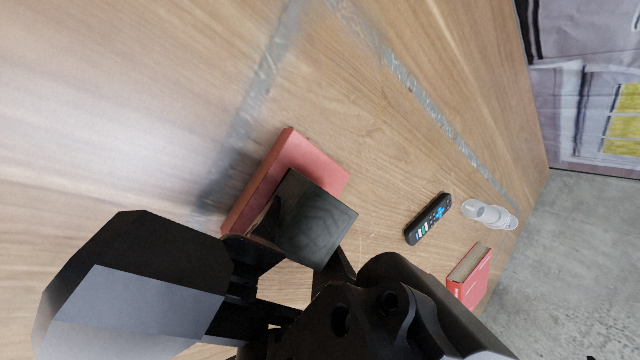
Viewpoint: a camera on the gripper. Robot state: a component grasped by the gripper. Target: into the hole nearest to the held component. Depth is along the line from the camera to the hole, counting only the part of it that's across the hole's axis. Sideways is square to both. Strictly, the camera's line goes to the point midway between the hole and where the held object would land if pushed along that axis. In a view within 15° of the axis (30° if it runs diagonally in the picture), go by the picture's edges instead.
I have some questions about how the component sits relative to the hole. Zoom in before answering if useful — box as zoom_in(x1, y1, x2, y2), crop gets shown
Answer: zoom_in(220, 140, 380, 300)
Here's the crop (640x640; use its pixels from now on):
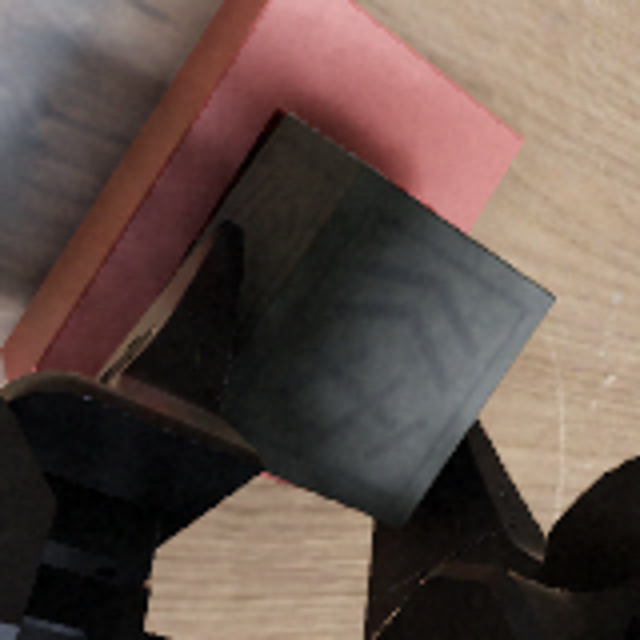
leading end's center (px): (305, 263)
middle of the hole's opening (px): (300, 263)
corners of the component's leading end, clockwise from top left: (287, 111), (444, 220), (322, 398), (146, 311)
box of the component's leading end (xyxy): [146, 111, 444, 398]
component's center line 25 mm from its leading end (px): (338, 303)
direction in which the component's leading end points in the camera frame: [-0.39, -0.23, 0.89]
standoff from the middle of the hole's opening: 0.0077 m
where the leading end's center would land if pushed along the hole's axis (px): (293, 251)

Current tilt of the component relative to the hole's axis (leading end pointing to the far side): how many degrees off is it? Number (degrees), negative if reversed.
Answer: 7

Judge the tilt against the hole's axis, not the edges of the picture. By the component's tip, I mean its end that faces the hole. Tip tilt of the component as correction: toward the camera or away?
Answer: As correction, the tip should be tilted 7° toward the camera.

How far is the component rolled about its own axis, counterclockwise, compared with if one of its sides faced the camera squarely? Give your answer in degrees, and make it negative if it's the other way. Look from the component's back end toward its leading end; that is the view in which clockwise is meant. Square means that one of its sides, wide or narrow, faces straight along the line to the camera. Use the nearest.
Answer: 18

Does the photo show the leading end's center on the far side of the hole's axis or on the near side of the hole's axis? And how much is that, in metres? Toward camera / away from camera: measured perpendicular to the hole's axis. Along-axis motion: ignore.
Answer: 0.0038 m to the near side

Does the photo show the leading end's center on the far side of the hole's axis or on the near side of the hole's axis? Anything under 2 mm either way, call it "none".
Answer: near side
